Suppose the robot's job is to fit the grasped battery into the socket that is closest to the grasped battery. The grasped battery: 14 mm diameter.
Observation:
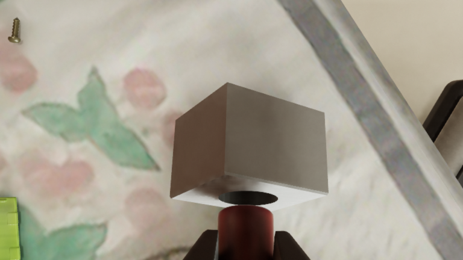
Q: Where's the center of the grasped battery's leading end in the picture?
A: (245, 208)

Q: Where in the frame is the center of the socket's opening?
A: (248, 198)

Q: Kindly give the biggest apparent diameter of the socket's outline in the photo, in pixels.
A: 60 px

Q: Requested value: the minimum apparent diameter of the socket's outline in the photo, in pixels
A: 15 px

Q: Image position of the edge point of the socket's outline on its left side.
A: (217, 198)

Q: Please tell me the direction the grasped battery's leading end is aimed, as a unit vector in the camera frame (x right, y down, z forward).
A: [0.02, -0.88, 0.47]

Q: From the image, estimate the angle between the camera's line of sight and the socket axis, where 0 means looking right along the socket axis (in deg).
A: 76.0°

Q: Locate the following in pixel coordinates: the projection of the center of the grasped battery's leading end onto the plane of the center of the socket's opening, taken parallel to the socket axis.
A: (245, 197)

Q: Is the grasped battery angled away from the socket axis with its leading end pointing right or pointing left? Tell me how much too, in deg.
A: left, 0.4°

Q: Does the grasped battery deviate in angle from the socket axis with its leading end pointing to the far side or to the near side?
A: far side

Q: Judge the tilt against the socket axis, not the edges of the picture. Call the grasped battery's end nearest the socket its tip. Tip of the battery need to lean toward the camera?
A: Yes
